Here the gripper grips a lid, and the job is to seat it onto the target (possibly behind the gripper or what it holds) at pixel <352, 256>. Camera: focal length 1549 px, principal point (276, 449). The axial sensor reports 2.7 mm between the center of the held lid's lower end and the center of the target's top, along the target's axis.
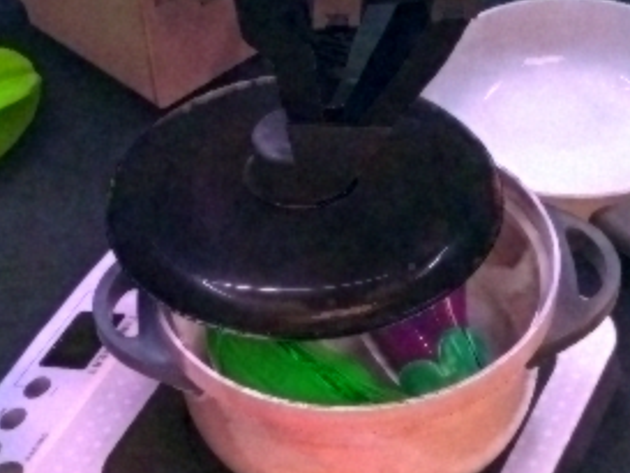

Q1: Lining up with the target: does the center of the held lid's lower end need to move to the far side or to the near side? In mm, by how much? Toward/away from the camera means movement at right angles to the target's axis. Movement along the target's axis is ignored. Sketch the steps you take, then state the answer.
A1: Bottom at (303, 204), target at (352, 256)
Gap along the axis ≈ 2.7 mm
Pushed straight on, it lands at (303, 211)
Its miss has a component of 48.3 px to the far side
Scale that way ≈ 2.35 px/mm
Offset = 48.3 / 2.35 = 20.6 mm
=> Near side, 20.6 mm
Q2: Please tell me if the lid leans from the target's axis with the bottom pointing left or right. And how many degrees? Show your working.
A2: Bottom at (303, 204)
10 mm back along its center line: (302, 177)
If it were straight, that would be at (301, 177)
The difference has a component of 1.1 px right
At about 3.5 px/mm, that's 1.1 / 3.5 = 0.3 mm
Its upper end leans asin(0.3 / 10) = 2° that way, so its bottom points left
=> Left, 2°
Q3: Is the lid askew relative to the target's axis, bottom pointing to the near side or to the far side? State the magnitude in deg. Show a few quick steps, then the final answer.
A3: If it were straight, the lid would be seen about 49° from end-on
It's seen about 50° from end-on
Its upper end leans 50 - 49 = 1° to the far side, so its bottom points to the near side
=> Near side, 1°
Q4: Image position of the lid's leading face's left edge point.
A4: (107, 214)
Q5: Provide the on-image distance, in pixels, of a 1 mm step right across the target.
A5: 3.5
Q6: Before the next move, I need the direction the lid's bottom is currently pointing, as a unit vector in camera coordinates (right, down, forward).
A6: [0.05, 0.66, 0.75]
